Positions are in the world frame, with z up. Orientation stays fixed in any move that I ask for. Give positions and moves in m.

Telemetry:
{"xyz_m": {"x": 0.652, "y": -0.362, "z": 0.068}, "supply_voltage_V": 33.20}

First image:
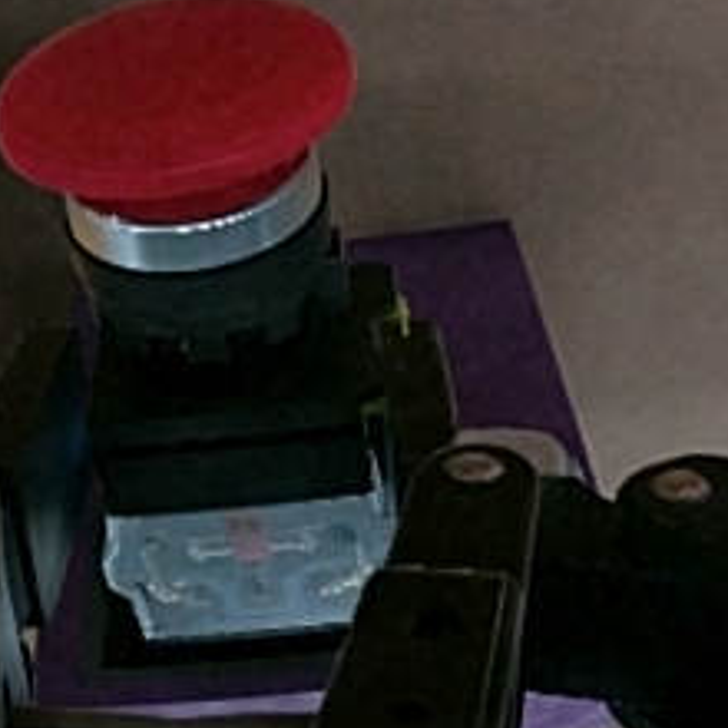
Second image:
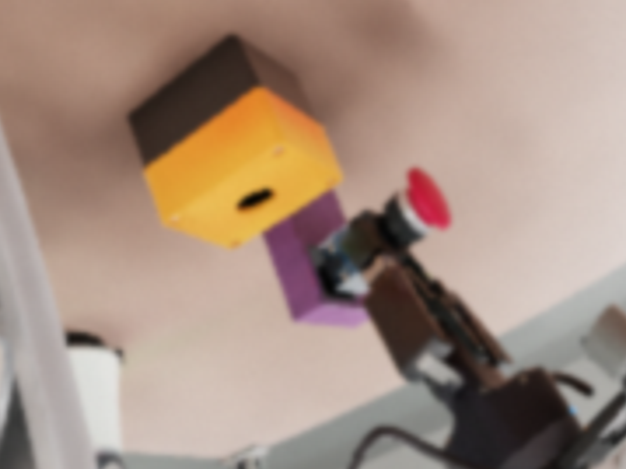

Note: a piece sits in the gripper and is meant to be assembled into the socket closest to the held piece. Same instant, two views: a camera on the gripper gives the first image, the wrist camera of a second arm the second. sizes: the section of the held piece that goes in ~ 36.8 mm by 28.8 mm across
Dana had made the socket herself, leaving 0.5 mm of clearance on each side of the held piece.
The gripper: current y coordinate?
-0.362 m
